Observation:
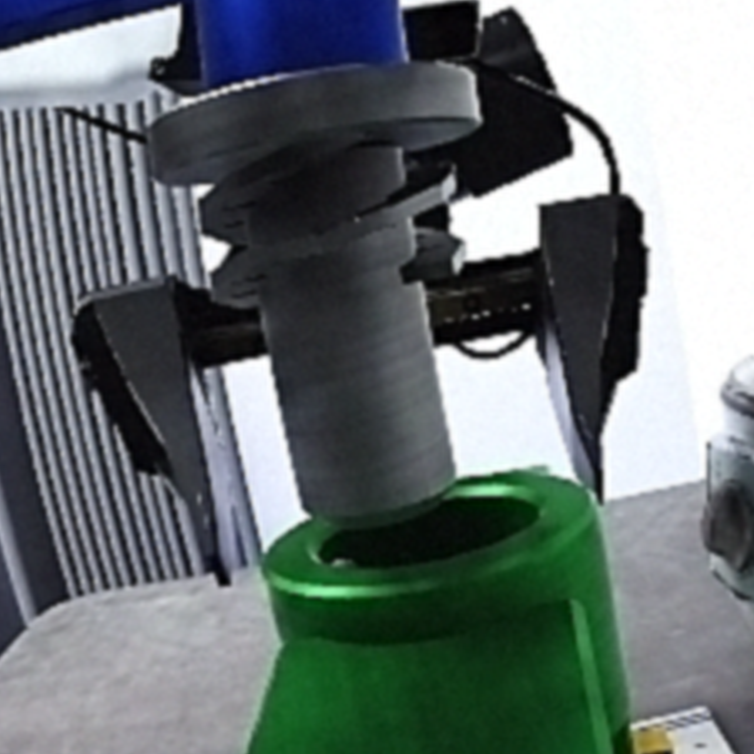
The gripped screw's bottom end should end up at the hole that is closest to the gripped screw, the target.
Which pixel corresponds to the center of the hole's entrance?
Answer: (426, 523)
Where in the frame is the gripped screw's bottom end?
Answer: (383, 508)
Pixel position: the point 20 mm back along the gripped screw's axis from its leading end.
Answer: (331, 242)
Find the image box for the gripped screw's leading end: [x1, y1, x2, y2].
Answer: [305, 483, 461, 536]
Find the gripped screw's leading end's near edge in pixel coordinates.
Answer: (386, 532)
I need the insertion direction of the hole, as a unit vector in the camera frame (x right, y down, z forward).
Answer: [0.16, 0.98, 0.11]
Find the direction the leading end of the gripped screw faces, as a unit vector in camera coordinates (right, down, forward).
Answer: [0.15, 0.98, 0.13]
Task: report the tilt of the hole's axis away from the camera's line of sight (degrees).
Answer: 74°
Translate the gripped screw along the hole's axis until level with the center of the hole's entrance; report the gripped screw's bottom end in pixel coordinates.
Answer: (396, 567)
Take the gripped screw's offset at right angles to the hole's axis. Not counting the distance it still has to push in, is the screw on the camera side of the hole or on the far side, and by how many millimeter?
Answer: On the camera side, 10.1 mm.
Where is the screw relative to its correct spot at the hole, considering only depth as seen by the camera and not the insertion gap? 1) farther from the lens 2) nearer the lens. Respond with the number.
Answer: 2
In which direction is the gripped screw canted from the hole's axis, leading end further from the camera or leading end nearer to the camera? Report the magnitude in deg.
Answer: further, 1°
